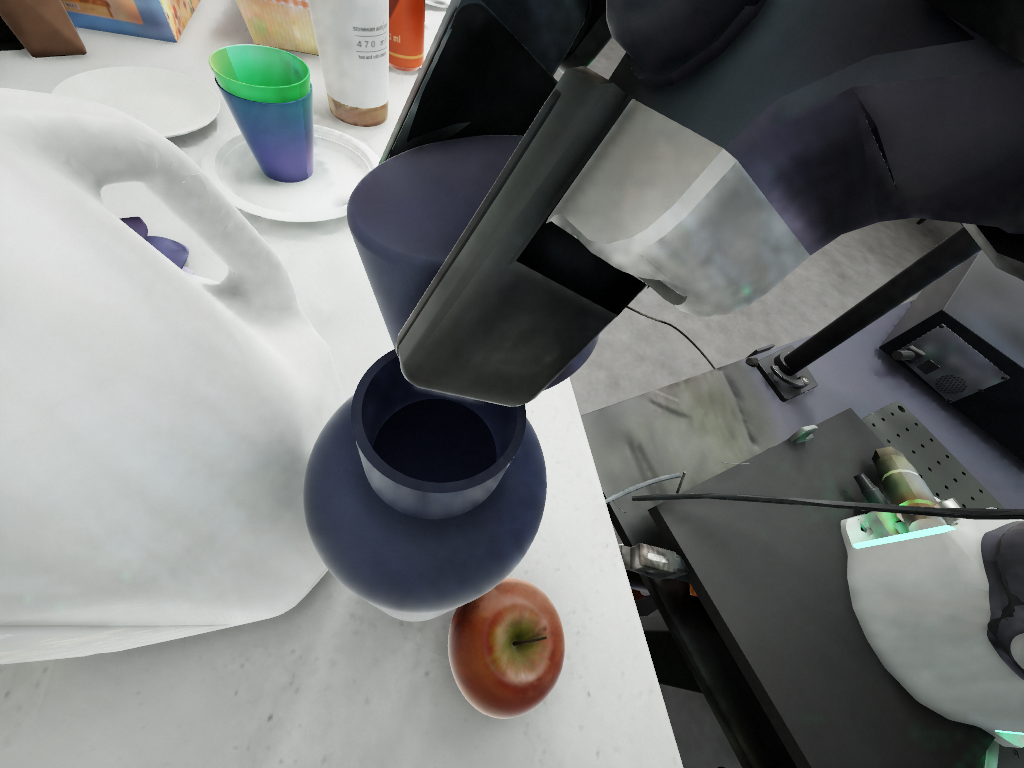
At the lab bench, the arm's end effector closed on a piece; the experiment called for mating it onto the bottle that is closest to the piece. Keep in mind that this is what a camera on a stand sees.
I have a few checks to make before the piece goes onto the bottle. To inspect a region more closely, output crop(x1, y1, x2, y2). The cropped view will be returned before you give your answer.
crop(180, 190, 660, 670)
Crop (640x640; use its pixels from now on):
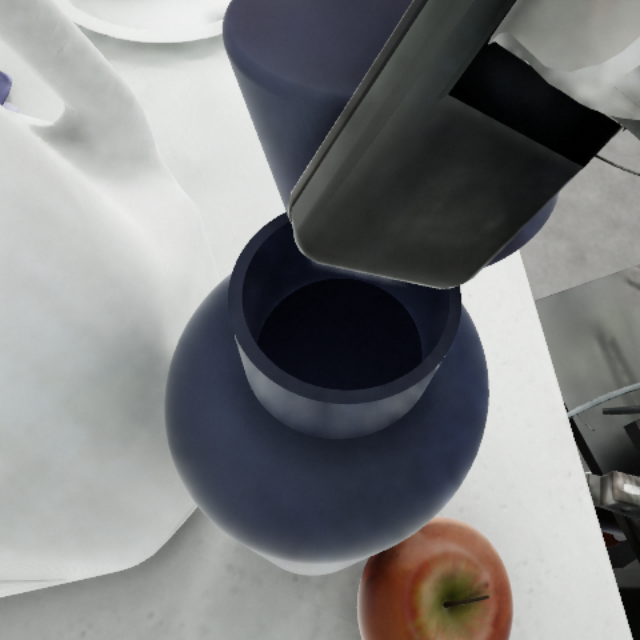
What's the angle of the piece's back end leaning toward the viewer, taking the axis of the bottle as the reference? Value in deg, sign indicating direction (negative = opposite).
-5
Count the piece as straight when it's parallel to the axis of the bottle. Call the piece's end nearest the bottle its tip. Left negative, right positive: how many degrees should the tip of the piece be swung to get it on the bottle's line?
-14°
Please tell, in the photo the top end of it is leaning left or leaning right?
left
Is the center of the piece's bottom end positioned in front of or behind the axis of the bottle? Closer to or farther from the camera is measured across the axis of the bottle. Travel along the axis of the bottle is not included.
Behind
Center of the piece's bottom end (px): (421, 174)
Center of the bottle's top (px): (350, 290)
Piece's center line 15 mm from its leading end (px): (415, 89)
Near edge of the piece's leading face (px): (398, 284)
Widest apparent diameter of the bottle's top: 234 px
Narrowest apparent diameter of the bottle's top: 205 px
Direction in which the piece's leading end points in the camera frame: [0.03, 0.62, 0.78]
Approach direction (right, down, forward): [-0.21, 0.52, 0.83]
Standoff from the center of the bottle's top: 13.3 mm
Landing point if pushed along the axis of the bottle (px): (408, 222)
